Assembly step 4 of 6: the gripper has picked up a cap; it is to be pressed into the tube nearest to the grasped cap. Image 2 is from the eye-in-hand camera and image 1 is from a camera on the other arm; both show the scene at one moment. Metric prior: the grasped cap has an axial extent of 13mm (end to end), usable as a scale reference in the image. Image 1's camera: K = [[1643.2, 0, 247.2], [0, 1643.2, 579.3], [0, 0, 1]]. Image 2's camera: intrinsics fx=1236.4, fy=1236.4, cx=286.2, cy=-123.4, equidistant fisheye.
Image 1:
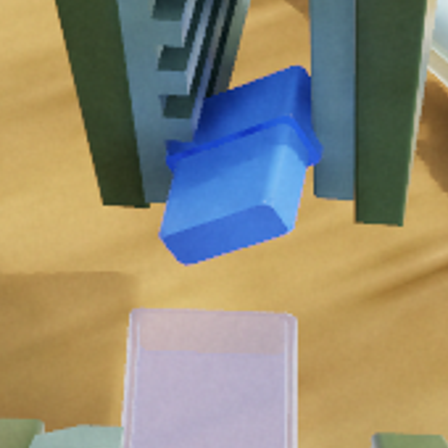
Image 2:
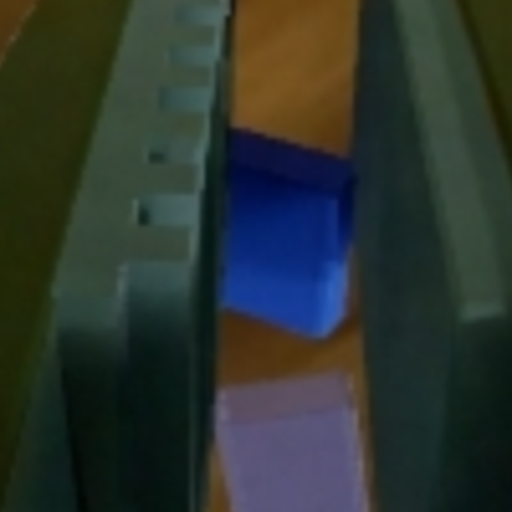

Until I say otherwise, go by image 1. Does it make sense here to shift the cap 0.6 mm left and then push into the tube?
No. Swing the cap's rear end 8 degrees left, pivoting on its leading end. Turn it 33 degrees counterclockwise, as seen from its rear end. Then make that move, and guide it straight in.
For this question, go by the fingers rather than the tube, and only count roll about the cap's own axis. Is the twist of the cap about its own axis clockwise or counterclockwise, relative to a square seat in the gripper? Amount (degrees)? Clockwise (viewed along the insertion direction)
clockwise, 28 degrees
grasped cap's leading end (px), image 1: (224, 235)
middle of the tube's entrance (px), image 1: (212, 334)
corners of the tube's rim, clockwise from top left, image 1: (138, 311), (288, 317), (285, 356), (139, 350)
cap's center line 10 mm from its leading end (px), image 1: (248, 134)
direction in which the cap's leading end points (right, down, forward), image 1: [-0.16, 0.83, -0.54]
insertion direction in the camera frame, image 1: [-0.01, 0.84, -0.54]
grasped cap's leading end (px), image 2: (276, 309)
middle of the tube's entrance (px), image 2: (282, 398)
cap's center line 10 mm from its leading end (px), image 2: (281, 191)
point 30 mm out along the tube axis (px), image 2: (228, 43)
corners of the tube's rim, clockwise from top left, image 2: (218, 391), (342, 373), (349, 405), (220, 423)
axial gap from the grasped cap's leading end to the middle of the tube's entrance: 8.7 mm
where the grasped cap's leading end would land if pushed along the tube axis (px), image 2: (290, 398)
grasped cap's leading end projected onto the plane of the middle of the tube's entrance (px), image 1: (221, 334)
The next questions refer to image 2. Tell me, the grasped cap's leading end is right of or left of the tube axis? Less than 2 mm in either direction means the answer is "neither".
neither
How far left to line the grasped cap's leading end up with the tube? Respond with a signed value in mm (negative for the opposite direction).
0.6
